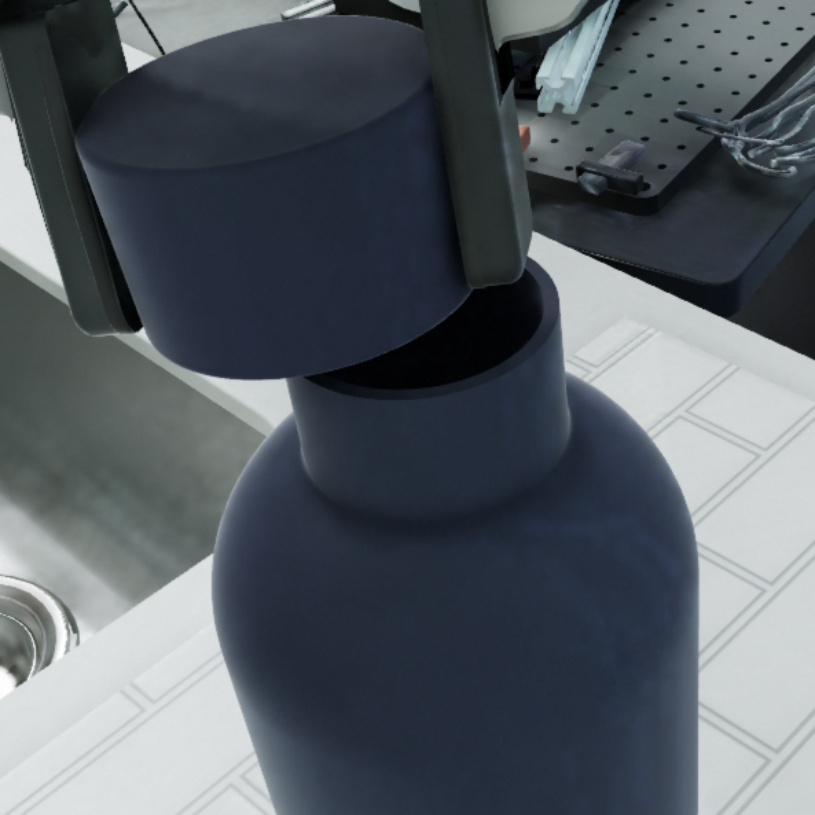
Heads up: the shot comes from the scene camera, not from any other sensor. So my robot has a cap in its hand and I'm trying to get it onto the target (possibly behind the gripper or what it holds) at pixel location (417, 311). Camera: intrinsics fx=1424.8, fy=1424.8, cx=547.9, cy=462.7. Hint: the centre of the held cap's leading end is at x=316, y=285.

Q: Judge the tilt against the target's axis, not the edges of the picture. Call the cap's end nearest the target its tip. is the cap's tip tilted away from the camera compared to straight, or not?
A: no
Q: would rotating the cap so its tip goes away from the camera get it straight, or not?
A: yes
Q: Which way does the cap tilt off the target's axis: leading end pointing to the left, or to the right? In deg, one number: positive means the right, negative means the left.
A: 4
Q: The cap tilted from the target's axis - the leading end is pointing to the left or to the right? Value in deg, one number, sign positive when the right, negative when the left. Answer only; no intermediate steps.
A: 4
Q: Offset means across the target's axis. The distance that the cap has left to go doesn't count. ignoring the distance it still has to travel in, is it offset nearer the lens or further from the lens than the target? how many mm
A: nearer the lens, 0.9 mm
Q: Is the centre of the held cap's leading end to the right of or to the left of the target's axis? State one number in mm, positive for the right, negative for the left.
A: -11.9
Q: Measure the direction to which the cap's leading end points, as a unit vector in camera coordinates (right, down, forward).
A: [0.15, 0.78, 0.60]
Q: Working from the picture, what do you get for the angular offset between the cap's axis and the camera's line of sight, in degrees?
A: 62°
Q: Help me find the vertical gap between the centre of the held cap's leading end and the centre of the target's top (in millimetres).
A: 7.0 mm
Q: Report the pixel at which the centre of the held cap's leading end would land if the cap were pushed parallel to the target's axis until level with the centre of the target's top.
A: x=326, y=330
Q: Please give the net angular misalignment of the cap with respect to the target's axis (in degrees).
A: 6°
